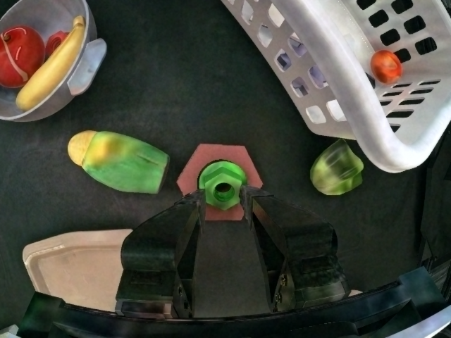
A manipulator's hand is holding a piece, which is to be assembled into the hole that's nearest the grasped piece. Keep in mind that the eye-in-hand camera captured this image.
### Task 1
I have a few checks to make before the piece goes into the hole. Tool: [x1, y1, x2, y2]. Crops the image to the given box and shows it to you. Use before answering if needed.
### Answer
[160, 140, 260, 240]
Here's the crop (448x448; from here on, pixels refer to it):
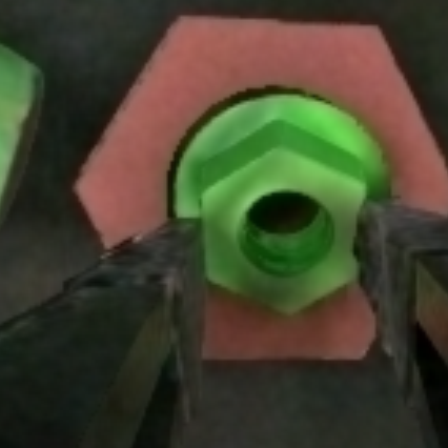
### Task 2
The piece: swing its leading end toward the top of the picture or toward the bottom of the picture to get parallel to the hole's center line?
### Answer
down
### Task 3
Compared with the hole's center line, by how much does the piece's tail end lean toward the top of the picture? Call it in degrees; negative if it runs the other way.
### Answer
-16
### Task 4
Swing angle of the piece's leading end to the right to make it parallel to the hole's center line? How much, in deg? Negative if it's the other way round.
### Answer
-7
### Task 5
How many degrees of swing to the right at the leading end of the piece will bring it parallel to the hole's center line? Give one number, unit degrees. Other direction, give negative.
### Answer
-7
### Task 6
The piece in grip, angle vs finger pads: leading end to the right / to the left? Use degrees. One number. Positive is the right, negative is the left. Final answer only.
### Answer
0
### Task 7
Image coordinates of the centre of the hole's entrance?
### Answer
(273, 193)
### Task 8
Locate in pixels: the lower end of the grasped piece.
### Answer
(282, 197)
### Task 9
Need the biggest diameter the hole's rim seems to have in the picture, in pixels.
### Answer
214
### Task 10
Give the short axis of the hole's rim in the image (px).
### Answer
209
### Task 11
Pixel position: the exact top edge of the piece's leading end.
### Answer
(283, 93)
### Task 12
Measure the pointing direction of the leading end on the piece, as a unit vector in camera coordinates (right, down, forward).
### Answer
[-0.04, -0.33, 0.94]
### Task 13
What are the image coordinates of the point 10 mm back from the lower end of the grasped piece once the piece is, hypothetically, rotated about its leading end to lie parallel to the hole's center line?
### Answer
(293, 205)
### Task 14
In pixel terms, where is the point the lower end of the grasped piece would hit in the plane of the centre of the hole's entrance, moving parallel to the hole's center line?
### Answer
(276, 192)
